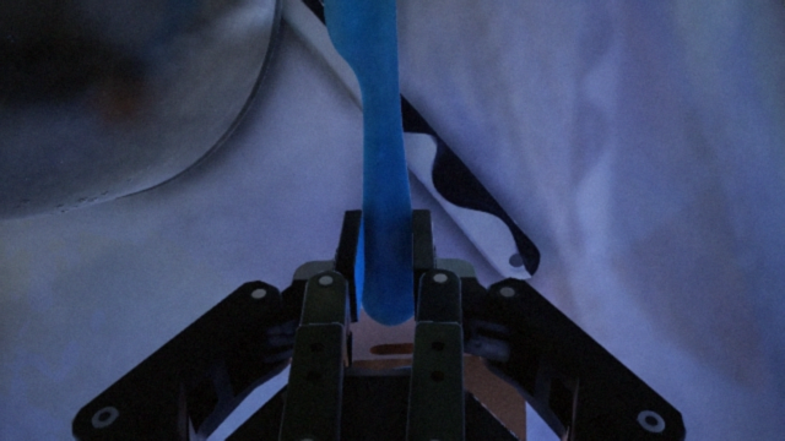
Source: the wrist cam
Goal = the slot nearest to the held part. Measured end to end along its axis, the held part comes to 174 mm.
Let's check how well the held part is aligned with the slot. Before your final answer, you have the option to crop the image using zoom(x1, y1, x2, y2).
zoom(240, 100, 550, 410)
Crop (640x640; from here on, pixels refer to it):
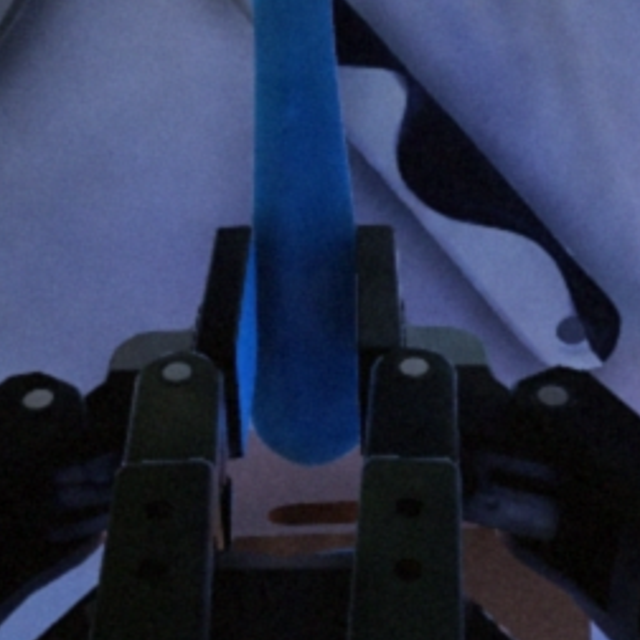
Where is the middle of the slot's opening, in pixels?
(333, 512)
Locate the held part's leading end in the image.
(312, 465)
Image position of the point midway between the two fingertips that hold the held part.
(307, 270)
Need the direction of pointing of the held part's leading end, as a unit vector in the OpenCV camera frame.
[0.04, 0.97, 0.24]
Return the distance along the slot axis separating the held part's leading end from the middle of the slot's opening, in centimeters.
0.92 cm
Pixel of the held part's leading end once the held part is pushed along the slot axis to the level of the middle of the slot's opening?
(316, 512)
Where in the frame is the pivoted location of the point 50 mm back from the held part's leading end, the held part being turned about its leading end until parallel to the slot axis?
(295, 200)
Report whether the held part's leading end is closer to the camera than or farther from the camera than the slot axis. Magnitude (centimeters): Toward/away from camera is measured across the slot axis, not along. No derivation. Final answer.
farther, 0.06 cm
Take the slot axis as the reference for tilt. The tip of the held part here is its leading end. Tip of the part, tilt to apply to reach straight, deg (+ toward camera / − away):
4°
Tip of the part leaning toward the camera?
No
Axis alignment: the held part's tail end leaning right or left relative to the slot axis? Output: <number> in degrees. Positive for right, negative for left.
+1
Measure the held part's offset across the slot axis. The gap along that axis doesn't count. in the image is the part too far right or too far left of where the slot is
too far left
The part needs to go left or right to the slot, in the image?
Right
